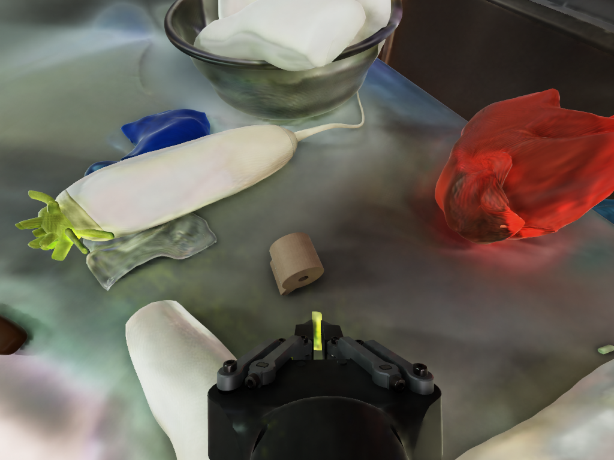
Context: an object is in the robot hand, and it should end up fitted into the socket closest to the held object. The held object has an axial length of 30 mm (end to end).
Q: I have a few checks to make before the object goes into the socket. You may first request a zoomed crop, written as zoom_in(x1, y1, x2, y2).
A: zoom_in(250, 260, 360, 370)
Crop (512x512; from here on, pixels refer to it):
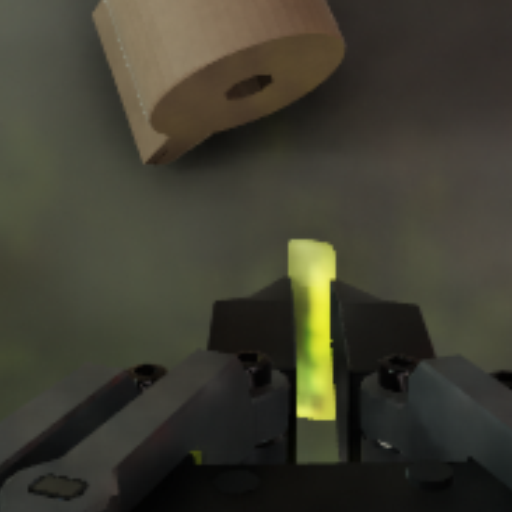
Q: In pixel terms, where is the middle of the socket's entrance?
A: (248, 87)
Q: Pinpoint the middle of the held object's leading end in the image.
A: (310, 239)
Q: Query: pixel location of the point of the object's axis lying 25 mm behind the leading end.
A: (311, 388)
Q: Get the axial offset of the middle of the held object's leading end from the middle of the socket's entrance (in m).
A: 0.0322 m
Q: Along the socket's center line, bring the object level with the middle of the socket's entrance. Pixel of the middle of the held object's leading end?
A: (246, 82)
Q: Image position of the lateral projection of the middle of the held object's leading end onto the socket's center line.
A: (311, 242)
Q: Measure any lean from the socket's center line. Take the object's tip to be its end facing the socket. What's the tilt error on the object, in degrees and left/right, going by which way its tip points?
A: 22° right
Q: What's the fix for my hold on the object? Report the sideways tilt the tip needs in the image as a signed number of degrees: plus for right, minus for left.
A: -22°
